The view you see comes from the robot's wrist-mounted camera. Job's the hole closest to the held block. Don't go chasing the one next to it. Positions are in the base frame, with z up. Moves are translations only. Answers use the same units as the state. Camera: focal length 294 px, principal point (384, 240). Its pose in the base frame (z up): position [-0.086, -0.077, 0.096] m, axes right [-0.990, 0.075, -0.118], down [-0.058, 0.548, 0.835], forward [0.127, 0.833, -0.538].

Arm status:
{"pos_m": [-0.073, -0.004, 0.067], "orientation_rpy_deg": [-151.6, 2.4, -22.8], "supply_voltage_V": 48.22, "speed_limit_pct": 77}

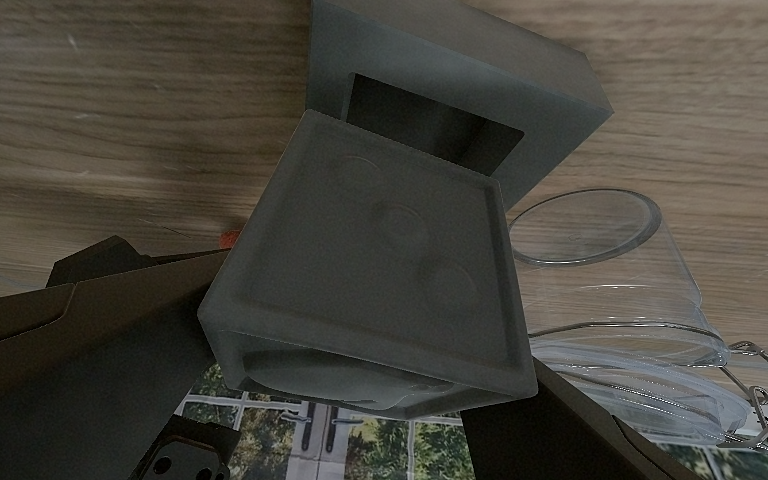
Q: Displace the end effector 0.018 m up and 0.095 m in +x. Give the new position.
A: [0.022, -0.004, 0.085]
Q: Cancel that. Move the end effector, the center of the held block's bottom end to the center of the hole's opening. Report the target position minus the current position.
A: [-0.009, 0.001, -0.021]
